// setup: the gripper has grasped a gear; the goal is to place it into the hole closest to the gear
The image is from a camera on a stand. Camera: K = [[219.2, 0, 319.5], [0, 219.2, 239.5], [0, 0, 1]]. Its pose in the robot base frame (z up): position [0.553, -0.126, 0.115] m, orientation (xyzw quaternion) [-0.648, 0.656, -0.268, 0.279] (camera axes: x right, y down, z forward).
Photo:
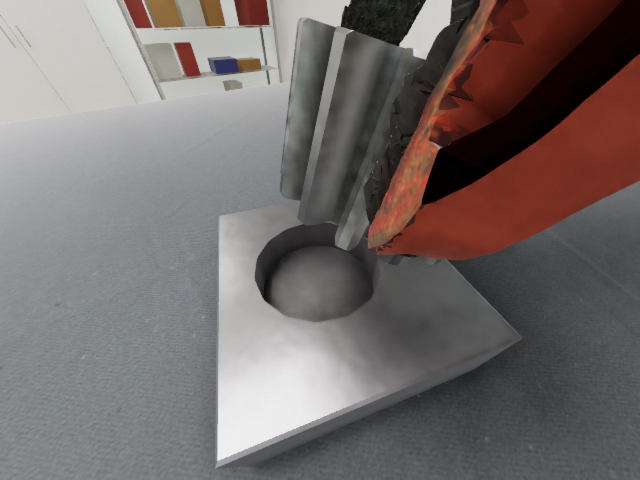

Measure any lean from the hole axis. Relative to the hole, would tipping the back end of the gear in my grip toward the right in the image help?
No
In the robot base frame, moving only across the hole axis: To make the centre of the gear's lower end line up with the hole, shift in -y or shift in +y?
+y
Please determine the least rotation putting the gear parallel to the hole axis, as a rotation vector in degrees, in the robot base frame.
[-14, -1, 0]
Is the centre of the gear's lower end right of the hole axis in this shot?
Yes
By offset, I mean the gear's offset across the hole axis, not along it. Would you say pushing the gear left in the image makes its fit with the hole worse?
No
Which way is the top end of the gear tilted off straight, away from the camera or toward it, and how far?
Away from the camera, 2 degrees
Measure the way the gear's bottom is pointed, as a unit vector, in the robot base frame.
[-0.01, 0.25, -0.97]
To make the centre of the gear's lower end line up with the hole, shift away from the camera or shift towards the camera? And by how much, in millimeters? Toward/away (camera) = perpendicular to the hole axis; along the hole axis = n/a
Away, 8 mm
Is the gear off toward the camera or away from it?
toward
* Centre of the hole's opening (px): [317, 262]
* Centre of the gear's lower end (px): [370, 195]
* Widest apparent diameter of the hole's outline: 126 px
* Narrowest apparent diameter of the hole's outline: 99 px
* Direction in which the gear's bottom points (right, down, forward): [-0.23, 0.71, 0.67]
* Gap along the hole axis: 35 mm
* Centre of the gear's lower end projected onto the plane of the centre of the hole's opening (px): [356, 281]
